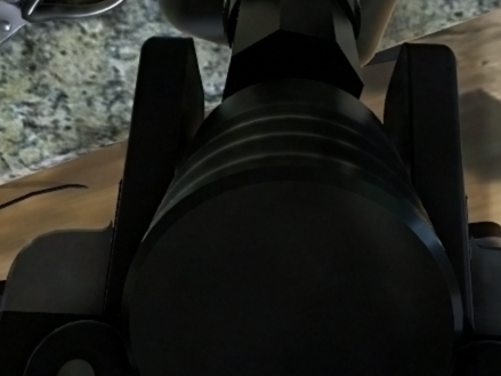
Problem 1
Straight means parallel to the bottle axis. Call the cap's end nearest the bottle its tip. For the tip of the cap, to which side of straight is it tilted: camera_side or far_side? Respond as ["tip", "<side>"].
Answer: ["tip", "far_side"]
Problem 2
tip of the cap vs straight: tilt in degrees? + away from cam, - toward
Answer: +16°
